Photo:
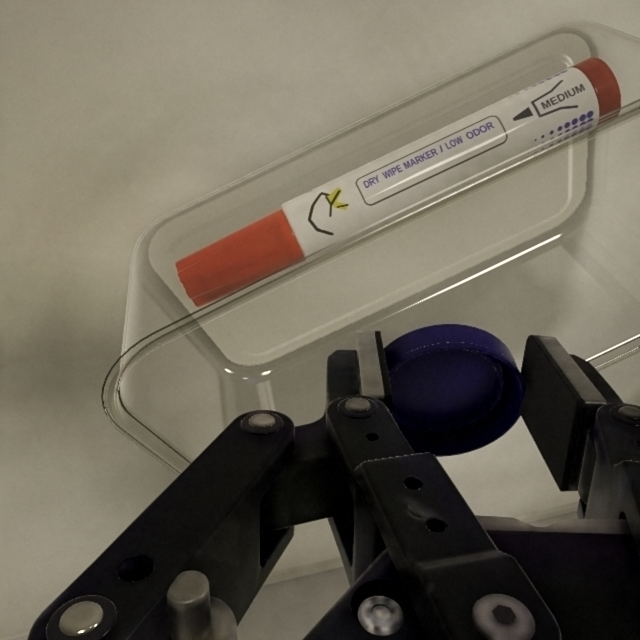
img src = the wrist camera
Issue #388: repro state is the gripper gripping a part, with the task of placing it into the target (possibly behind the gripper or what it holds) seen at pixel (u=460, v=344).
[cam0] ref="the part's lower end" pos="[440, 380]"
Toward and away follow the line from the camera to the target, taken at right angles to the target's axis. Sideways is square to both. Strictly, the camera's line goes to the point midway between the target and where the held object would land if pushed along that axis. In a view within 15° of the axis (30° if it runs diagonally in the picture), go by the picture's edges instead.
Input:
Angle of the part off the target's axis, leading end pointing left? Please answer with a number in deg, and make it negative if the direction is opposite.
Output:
-11

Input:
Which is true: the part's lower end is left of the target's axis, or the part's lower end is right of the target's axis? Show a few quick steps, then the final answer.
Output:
Leading end at [440, 380], target at [460, 344]
Gap along the axis ≈ 7.6 mm
Pushed straight in, it lands at [428, 359]
Its miss has a component of 34.9 px left
Scale that way ≈ 3.58 px/mm
Offset = 34.9 / 3.58 = 9.7 mm
Final answer: Left

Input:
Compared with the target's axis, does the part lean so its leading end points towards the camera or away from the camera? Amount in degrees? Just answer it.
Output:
Away, 17°

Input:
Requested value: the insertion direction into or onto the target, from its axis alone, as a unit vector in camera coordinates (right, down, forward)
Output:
[-0.31, -0.72, 0.63]

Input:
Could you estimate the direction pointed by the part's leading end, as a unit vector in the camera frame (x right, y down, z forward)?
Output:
[0.00, -0.62, 0.78]

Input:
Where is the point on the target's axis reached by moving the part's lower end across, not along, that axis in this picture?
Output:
[472, 364]
